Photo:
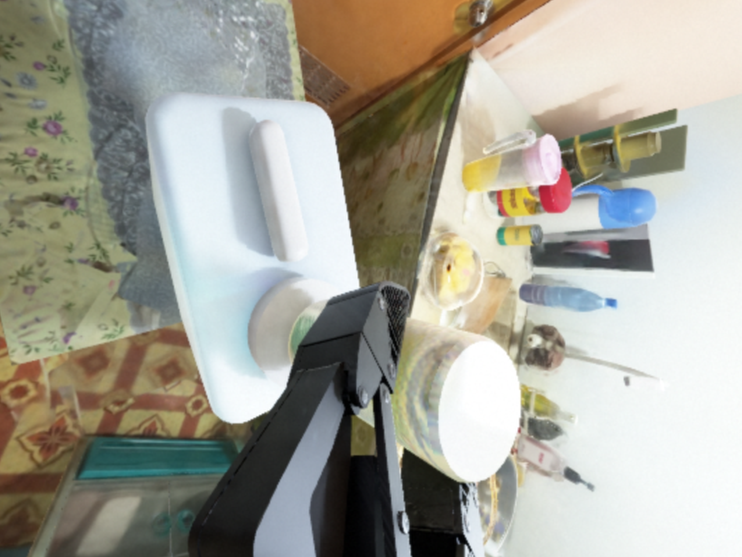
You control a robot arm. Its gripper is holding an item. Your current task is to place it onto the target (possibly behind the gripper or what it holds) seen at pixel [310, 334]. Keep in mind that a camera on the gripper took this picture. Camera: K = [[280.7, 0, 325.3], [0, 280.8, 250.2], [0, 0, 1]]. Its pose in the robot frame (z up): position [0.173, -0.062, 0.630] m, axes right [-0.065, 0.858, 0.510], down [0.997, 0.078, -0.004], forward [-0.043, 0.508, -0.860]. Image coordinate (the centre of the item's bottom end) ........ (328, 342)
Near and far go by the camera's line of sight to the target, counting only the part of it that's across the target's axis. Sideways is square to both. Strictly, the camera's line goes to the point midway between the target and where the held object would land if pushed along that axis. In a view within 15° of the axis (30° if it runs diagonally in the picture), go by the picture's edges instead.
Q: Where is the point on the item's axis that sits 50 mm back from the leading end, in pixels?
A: (365, 357)
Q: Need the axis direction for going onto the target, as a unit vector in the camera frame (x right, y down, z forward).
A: [-0.51, 0.00, 0.86]
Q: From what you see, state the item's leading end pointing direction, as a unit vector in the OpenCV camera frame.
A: [-0.47, 0.08, 0.88]
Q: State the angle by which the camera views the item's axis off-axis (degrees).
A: 31°
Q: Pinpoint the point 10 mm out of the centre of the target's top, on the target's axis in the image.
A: (316, 337)
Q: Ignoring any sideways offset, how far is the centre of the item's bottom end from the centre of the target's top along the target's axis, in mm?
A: 25.7 mm
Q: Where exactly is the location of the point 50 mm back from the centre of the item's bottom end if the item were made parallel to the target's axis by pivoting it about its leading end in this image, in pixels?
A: (368, 363)
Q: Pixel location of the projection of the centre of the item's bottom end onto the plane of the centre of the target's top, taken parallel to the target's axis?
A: (313, 334)
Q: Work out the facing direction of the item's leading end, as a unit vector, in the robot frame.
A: [0.08, 0.05, -1.00]
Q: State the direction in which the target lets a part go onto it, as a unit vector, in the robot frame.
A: [0.00, 0.00, -1.00]
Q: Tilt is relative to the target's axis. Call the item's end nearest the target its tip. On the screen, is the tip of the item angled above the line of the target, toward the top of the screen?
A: No
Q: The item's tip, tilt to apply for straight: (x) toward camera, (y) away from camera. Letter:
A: x
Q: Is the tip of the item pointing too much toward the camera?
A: No
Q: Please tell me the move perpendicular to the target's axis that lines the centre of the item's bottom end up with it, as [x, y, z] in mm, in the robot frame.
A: [0.3, -2.5, 0.0]
